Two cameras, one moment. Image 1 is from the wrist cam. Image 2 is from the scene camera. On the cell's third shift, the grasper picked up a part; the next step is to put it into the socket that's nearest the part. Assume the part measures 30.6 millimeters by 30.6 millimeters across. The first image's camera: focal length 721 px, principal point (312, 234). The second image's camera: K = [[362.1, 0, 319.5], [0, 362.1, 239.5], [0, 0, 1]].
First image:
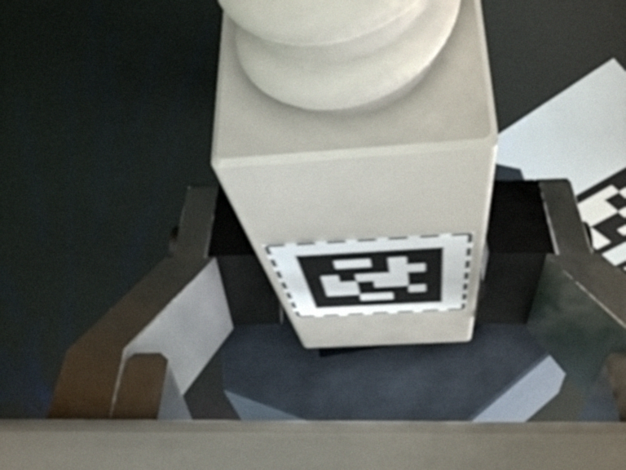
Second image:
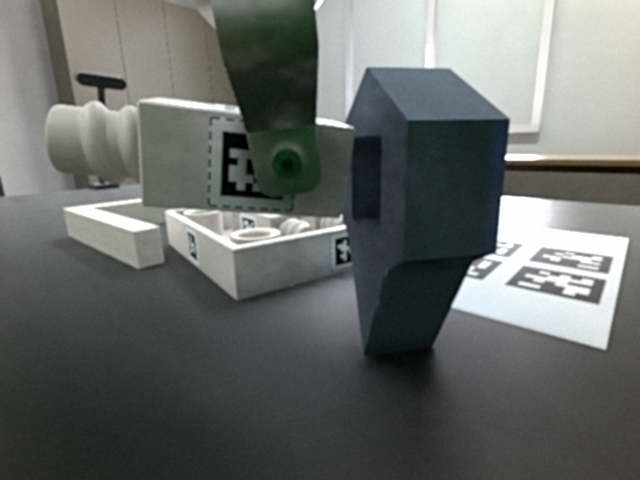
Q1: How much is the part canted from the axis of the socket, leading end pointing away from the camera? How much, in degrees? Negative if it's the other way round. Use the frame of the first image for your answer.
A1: 7

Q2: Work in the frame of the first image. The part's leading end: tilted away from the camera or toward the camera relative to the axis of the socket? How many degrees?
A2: away, 7 deg

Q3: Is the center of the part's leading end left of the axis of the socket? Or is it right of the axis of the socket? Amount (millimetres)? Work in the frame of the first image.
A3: 0 mm

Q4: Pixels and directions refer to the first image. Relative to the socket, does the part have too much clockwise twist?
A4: Yes.

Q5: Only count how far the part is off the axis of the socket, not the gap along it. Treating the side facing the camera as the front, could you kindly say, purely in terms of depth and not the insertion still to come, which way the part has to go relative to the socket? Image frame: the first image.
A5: Toward the back

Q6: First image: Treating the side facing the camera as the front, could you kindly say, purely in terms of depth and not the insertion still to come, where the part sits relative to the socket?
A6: In front of it

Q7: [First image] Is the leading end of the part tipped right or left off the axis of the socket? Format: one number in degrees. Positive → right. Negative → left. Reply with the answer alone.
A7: 1

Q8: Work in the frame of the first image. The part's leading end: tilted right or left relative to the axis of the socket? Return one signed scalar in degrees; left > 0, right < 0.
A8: -1
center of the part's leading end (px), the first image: (382, 269)
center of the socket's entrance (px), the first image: (382, 270)
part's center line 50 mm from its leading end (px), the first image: (358, 109)
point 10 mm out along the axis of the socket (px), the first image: (379, 243)
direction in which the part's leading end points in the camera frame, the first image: [0.15, 0.45, 0.88]
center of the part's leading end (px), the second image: (336, 166)
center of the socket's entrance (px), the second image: (364, 182)
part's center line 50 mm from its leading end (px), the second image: (191, 152)
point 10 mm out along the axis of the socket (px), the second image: (338, 184)
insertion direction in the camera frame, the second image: [0.98, -0.07, 0.19]
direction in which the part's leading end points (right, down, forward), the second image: [0.97, 0.05, 0.25]
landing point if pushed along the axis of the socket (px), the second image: (365, 165)
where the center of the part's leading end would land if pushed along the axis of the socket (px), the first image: (385, 296)
